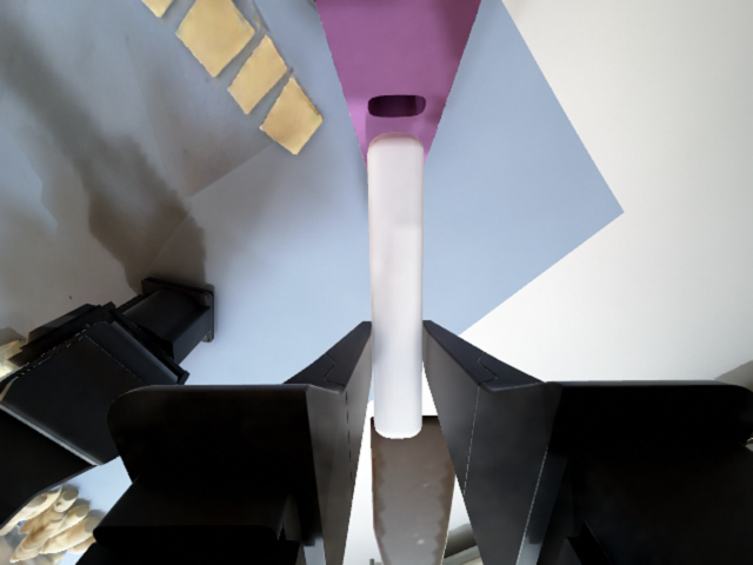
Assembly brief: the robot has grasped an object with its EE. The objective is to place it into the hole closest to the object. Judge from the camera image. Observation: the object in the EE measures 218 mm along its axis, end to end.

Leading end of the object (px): (395, 133)
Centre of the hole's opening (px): (396, 106)
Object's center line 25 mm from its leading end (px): (395, 206)
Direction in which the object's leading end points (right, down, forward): [-0.02, -0.99, -0.16]
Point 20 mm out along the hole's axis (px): (396, 164)
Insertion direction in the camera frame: [-0.01, -0.99, -0.10]
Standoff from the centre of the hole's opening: 10.9 mm
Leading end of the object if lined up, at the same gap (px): (396, 138)
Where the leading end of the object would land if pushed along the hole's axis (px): (395, 100)
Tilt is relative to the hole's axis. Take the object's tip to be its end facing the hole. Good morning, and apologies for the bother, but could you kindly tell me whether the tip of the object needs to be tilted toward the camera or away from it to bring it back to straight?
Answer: Away
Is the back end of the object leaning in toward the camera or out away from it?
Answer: away
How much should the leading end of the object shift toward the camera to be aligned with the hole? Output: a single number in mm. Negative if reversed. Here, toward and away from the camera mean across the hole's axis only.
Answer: -3.8
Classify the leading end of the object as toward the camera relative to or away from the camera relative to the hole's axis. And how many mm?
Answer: Toward, 3.8 mm
